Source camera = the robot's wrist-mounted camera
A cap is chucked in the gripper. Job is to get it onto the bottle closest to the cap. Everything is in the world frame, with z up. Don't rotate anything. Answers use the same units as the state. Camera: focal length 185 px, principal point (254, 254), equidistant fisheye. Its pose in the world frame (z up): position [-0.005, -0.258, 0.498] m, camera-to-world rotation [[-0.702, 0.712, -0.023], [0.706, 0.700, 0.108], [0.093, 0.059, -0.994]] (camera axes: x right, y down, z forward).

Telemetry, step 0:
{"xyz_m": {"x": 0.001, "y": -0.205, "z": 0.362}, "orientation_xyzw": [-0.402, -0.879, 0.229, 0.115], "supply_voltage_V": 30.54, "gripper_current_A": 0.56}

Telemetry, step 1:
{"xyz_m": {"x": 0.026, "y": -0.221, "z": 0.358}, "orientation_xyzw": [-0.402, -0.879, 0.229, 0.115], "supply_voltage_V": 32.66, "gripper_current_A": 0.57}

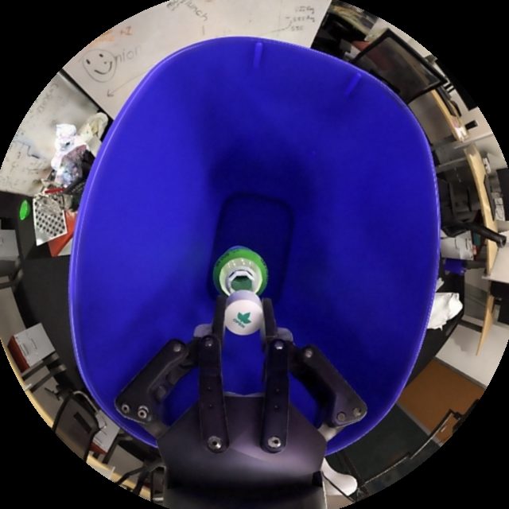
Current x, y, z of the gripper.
{"x": 0.026, "y": -0.221, "z": 0.358}

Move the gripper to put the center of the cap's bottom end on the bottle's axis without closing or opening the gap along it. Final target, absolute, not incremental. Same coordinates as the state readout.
{"x": 0.017, "y": -0.231, "z": 0.358}

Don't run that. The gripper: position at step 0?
{"x": 0.001, "y": -0.205, "z": 0.362}
